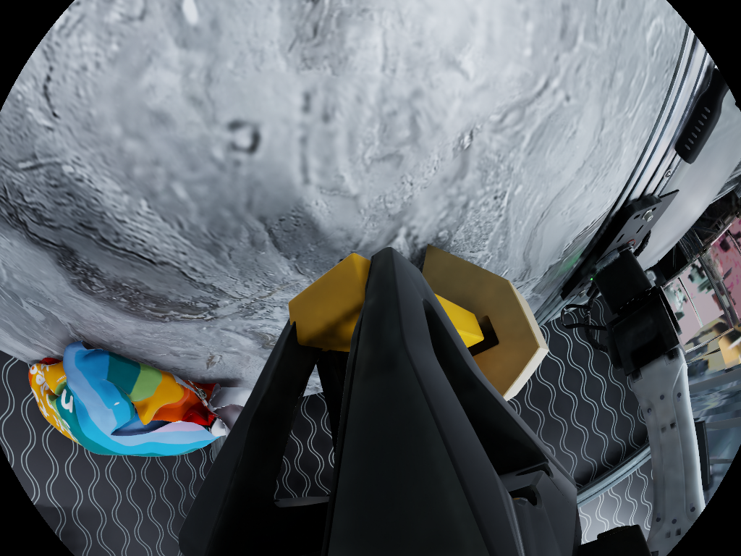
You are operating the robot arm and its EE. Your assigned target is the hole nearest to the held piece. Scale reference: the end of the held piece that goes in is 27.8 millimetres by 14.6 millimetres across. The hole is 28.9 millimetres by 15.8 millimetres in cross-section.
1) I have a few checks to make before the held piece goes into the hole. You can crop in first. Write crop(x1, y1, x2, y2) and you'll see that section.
crop(270, 230, 500, 460)
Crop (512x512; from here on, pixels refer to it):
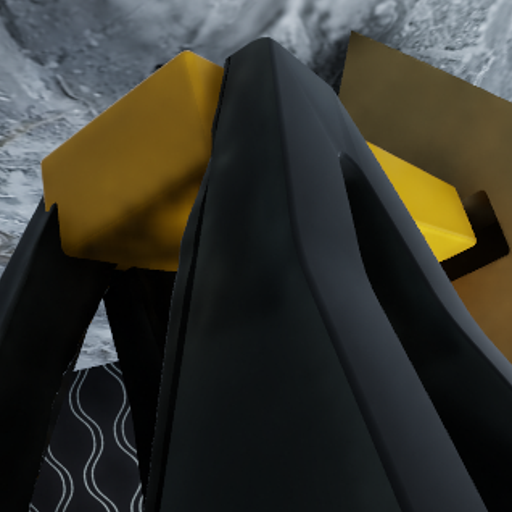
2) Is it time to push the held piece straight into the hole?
Not yet. Shift the held piece 1 mm down in the image and 6 mm towards the camera. Then push it straight in.
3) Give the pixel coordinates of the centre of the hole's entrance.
(441, 248)
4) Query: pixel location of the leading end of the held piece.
(413, 240)
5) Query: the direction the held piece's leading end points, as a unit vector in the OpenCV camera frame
[0.63, 0.27, 0.73]
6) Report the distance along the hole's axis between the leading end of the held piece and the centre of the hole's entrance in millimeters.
2 mm
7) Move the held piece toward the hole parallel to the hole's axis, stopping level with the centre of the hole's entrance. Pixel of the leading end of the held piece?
(416, 241)
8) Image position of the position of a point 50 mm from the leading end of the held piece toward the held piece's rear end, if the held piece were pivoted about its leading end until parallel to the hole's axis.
(291, 216)
